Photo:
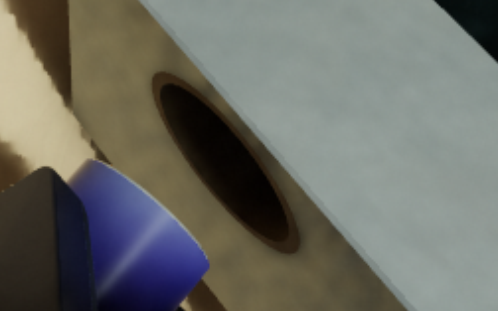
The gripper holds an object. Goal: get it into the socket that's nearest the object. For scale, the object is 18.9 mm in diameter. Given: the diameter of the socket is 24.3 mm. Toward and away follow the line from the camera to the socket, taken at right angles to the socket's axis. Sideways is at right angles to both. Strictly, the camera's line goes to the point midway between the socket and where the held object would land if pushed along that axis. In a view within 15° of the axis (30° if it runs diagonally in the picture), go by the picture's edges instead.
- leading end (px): (147,211)
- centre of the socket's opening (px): (221,162)
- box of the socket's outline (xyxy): [160, 83, 288, 241]
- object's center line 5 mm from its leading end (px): (120,243)
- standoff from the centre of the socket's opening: 0.0125 m
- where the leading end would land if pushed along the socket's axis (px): (228,148)
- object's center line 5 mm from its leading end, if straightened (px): (113,237)

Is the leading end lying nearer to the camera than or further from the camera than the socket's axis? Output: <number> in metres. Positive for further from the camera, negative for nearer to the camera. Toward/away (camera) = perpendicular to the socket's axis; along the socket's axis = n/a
-0.0066

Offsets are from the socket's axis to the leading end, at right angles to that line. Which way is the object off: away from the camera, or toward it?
toward

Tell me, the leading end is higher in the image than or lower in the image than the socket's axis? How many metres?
higher, 0.0008 m

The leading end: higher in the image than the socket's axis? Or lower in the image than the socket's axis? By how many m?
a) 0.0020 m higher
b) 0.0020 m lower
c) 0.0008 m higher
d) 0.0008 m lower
c
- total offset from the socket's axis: 0.0066 m
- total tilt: 12°
